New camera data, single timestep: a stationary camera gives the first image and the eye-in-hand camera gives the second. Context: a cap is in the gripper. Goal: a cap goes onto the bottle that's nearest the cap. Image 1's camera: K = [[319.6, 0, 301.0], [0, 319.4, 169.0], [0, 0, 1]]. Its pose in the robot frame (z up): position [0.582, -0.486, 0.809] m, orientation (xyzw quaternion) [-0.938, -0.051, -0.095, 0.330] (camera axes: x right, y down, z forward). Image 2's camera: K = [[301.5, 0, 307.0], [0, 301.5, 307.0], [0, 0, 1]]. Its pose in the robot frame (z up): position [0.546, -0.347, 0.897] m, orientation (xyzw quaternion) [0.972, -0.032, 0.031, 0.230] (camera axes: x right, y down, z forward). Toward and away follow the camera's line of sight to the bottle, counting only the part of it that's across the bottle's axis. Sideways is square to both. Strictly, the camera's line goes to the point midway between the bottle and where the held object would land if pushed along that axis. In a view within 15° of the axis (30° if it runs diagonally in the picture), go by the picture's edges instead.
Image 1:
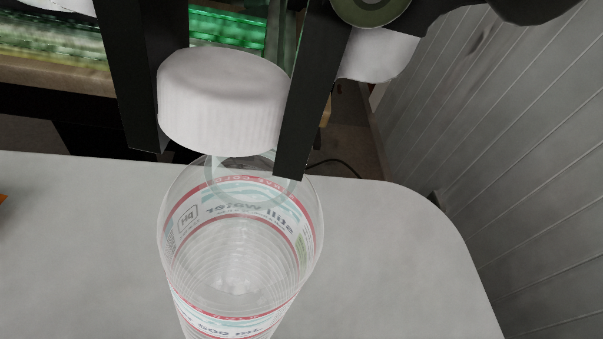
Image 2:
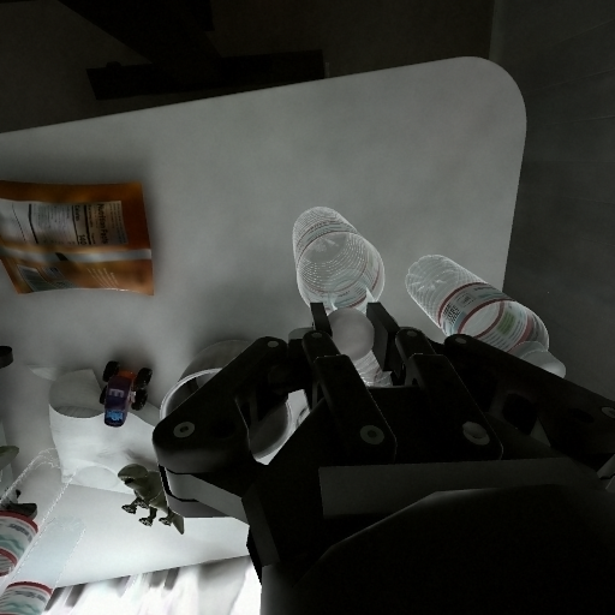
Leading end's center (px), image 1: x=225, y=118
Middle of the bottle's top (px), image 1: x=252, y=168
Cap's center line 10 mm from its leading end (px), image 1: x=229, y=76
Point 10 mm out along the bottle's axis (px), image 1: x=256, y=146
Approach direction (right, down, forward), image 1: [-0.21, 0.61, 0.76]
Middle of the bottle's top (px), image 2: x=350, y=298
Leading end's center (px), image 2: x=345, y=331
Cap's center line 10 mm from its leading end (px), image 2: x=349, y=337
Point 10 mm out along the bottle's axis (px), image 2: x=353, y=305
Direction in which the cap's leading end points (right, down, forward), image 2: [-0.07, -0.24, 0.97]
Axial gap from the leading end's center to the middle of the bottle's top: 25.7 mm
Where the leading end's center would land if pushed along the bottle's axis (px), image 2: x=338, y=310
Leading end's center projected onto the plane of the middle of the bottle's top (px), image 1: x=222, y=184
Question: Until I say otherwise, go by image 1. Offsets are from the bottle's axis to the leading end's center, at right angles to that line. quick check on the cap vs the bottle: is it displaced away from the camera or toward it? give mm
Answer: toward the camera, 7.0 mm
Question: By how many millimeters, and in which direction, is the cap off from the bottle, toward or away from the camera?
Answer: 7.0 mm toward the camera
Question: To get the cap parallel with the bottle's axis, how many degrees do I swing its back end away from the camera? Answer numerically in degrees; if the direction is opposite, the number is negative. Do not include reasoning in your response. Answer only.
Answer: -12
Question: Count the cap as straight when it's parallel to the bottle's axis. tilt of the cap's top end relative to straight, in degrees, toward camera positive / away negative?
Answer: -12°
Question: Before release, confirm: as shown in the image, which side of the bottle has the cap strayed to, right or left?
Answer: Left
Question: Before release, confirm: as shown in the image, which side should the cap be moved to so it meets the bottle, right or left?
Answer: Right
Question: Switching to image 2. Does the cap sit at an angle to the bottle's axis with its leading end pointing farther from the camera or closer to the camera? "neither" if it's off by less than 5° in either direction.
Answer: Farther
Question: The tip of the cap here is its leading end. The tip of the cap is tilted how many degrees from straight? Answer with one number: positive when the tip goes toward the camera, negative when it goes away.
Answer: -11°
